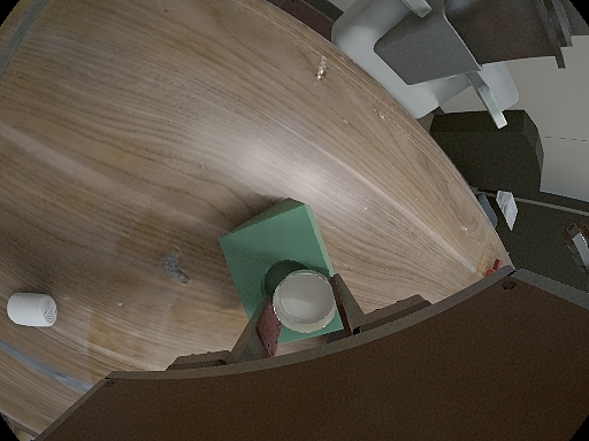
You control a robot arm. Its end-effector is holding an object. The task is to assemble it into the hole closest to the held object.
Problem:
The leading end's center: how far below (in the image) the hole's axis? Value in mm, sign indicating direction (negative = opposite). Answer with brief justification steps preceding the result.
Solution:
Leading end at (305, 297), hole at (288, 289)
Gap along the axis ≈ 5.1 mm
Pushed straight in, it lands at (307, 295)
Its miss has a component of 4.6 px down in the image
Scale that way ≈ 1.4 px/mm
Offset = 4.6 / 1.4 = 3.3 mm
Answer: 3.3
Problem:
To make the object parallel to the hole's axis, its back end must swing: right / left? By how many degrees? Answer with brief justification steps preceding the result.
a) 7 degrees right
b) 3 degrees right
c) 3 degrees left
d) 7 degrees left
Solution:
Leading end at (305, 297)
10 mm back along its center line: (304, 302)
If it were straight, that would be at (302, 302)
The difference has a component of 2.1 px right
At about 1.62 px/mm, that's 2.1 / 1.62 = 1.3 mm
Its back end leans asin(1.3 / 10) = 7° that way, so its leading end points left
Answer: d
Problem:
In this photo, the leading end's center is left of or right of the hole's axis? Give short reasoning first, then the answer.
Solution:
Leading end at (305, 297), hole at (288, 289)
Gap along the axis ≈ 5.1 mm
Pushed straight in, it lands at (307, 295)
Its miss has a component of 18.6 px right
Scale that way ≈ 1.46 px/mm
Offset = 18.6 / 1.46 = 12.7 mm
Answer: Right
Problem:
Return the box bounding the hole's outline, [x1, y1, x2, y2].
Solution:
[260, 259, 318, 316]
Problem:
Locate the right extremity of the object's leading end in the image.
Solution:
(334, 297)
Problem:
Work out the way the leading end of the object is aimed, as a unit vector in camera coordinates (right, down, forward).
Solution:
[0.09, 0.02, 1.00]
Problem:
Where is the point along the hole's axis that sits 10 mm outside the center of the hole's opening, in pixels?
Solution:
(284, 293)
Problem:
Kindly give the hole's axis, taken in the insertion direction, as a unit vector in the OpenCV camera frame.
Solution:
[0.22, -0.01, 0.98]
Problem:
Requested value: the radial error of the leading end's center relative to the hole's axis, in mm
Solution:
13.2 mm
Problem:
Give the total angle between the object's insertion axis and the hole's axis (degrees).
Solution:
8 degrees
